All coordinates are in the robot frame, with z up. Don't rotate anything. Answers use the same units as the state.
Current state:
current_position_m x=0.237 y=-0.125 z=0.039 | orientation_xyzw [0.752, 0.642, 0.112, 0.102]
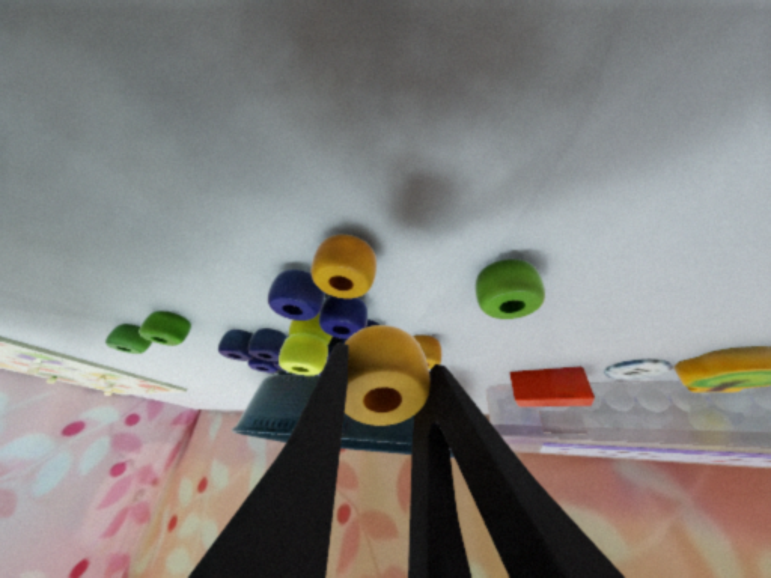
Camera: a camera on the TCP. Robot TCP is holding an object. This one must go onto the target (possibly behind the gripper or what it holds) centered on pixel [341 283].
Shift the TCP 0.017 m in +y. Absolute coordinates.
x=0.237 y=-0.108 z=0.039

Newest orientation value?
[0.752, 0.642, 0.112, 0.102]
